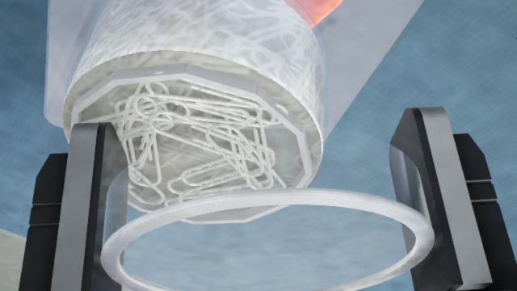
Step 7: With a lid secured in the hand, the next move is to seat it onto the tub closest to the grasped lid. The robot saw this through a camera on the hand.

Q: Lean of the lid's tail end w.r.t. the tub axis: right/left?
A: Right
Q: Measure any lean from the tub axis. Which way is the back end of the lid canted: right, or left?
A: It's canted right.
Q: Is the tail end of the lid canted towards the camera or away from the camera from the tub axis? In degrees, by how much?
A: 8 degrees away
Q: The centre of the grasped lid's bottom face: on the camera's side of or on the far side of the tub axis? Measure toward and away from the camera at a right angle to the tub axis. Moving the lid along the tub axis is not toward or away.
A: Camera's side
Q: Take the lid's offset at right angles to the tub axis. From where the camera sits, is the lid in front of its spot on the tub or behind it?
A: in front
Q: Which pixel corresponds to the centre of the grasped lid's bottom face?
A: (264, 206)
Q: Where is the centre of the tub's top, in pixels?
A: (190, 162)
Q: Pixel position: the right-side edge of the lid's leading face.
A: (409, 205)
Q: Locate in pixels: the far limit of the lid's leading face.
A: (245, 256)
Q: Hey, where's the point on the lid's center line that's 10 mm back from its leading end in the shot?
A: (267, 254)
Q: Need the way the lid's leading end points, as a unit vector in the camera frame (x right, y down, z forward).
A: [-0.06, -0.86, 0.50]
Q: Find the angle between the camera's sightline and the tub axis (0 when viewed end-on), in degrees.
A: 54
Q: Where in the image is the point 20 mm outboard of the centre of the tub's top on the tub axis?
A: (173, 241)
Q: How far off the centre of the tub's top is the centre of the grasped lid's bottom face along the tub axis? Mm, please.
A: 13 mm
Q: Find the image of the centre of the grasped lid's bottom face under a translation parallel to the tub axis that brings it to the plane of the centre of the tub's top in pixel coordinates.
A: (269, 154)
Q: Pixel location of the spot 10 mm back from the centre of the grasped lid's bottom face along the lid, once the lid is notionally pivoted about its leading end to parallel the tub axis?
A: (260, 251)
